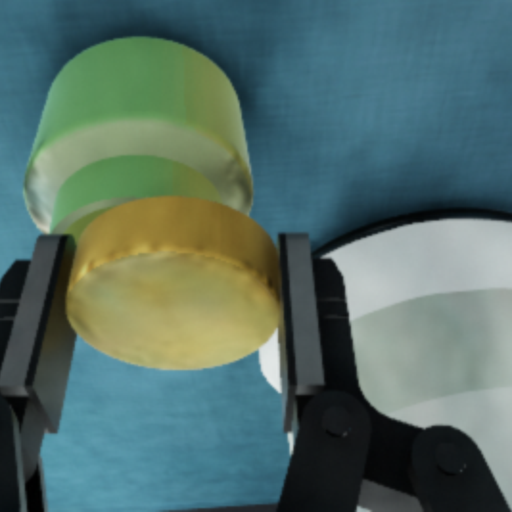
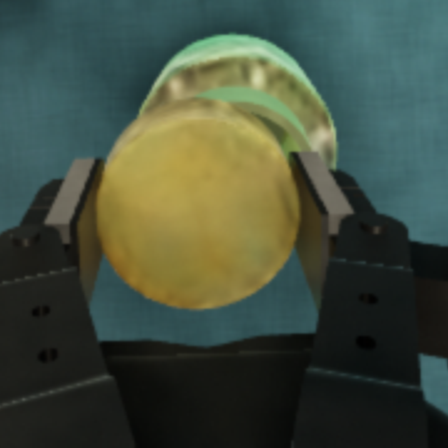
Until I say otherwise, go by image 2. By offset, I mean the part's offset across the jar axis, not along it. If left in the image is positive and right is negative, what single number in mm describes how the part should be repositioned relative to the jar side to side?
-9.5 mm

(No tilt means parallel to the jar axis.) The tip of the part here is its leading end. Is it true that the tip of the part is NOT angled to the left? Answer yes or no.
no

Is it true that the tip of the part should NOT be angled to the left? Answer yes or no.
yes
